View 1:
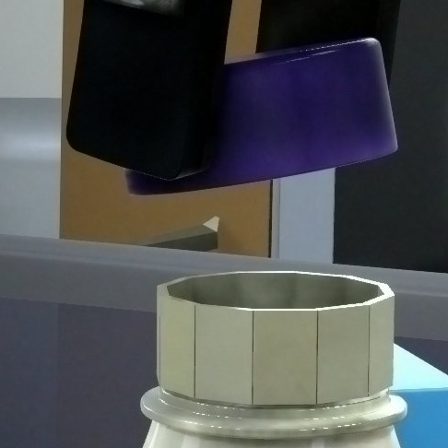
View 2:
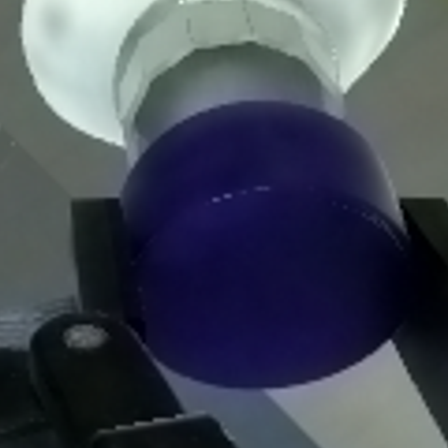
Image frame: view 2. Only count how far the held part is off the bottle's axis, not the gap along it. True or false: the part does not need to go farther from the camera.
True

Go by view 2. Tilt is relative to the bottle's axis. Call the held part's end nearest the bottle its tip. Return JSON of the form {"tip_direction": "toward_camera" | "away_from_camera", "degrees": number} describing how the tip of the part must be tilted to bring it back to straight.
{"tip_direction": "away_from_camera", "degrees": 11.4}

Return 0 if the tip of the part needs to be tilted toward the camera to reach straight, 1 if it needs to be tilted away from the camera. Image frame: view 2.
1

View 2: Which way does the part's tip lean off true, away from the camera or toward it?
Toward
